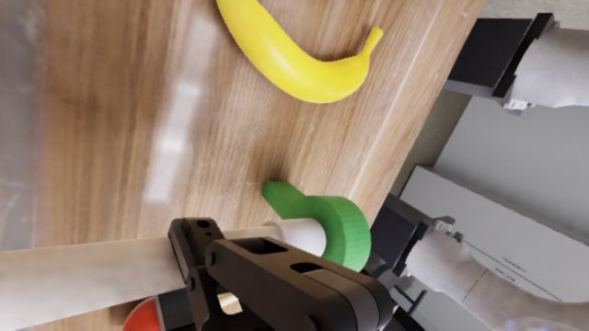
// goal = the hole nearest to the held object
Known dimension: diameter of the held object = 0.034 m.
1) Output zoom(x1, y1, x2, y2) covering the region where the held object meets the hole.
zoom(270, 180, 370, 280)
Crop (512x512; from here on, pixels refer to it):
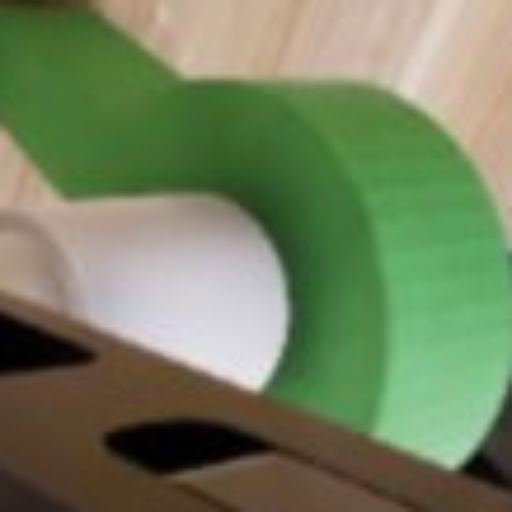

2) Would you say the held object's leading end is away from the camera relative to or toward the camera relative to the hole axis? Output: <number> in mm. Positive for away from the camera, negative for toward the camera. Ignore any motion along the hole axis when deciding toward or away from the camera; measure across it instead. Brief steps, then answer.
Leading end at [204, 298], hole at [211, 300]
Gap along the axis ≈ 5.8 mm
Pushed straight in, it lands at [229, 294]
Its miss has a component of 19.1 px toward the camera
Scale that way ≈ 4.18 px/mm
Offset = 19.1 / 4.18 = 4.6 mm
Answer: -4.6

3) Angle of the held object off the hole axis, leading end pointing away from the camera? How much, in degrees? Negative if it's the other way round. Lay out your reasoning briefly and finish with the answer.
If it were straight, the held object would be seen about 46° from end-on
It's seen about 40° from end-on
Its rear end leans 46 - 40 = 6° toward the camera, so its leading end points away from the camera
Answer: 6
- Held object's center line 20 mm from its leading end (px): [120, 312]
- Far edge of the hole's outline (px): [144, 310]
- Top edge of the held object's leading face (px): [187, 194]
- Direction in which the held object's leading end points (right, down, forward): [0.68, 0.10, 0.72]
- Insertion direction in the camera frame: [0.75, 0.08, 0.65]
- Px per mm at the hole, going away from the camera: 4.1
